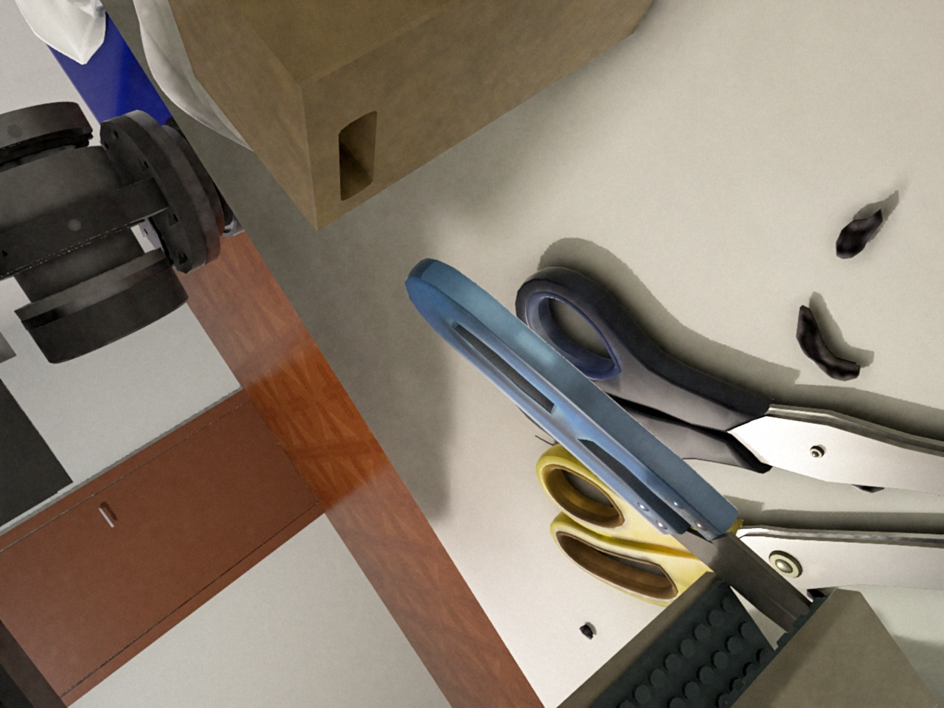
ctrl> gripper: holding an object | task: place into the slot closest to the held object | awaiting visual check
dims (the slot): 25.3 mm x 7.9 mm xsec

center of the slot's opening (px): [357, 159]

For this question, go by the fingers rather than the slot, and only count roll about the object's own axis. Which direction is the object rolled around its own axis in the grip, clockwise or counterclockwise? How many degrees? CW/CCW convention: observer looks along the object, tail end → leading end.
counterclockwise, 4.0 deg
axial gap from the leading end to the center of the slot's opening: 21.3 mm
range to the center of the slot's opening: 12.5 cm

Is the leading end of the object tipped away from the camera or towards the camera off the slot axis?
towards

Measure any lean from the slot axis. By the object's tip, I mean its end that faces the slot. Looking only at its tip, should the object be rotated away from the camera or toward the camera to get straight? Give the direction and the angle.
Away from the camera, 2.6°

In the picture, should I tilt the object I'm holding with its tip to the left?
No

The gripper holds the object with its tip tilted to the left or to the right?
The tip is tilted to the left.
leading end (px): [411, 271]
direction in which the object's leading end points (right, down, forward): [-0.75, -0.66, 0.05]

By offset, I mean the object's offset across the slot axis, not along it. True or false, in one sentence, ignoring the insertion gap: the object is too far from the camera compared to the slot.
True, it is too far from the camera.
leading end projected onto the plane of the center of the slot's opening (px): [340, 183]
